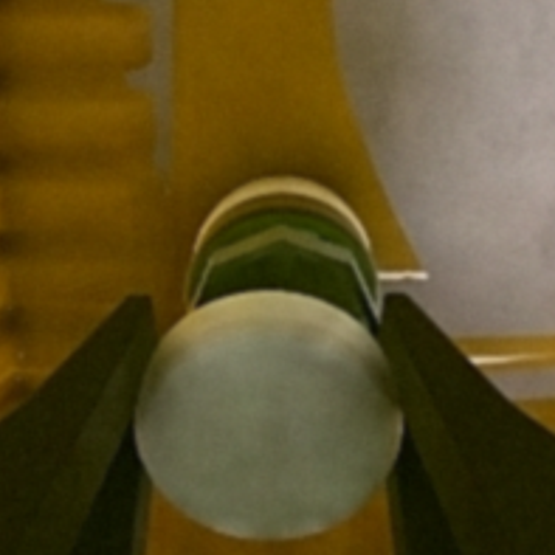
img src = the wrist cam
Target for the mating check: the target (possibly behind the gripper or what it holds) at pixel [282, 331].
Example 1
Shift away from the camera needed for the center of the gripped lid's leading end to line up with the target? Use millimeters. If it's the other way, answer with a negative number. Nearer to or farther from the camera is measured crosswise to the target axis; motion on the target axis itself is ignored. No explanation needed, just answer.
-5
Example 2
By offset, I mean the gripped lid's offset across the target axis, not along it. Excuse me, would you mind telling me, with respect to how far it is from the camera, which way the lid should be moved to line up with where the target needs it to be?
Nearer the camera
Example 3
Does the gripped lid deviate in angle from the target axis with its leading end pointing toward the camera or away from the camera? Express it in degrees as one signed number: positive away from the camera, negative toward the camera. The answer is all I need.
0
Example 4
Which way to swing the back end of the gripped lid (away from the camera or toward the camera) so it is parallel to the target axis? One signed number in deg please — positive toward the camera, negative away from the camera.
0
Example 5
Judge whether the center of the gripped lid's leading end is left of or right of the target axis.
left
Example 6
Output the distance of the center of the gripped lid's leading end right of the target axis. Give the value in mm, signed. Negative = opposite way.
-2
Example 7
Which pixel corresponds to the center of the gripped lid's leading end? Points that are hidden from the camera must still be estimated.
(268, 404)
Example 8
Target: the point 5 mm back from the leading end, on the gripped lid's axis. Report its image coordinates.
(268, 424)
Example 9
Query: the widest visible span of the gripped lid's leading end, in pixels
251 px
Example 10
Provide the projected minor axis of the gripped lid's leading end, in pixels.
213 px
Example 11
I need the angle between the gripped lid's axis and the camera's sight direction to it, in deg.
30°
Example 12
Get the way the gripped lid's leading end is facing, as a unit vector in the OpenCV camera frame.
[0.00, -0.13, 0.99]
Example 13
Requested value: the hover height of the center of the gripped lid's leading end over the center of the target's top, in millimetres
11 mm
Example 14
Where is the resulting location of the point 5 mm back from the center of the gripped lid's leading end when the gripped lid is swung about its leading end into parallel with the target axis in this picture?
(268, 425)
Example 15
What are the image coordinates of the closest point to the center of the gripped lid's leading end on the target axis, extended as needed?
(283, 368)
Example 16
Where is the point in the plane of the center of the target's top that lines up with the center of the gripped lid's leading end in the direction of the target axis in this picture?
(269, 364)
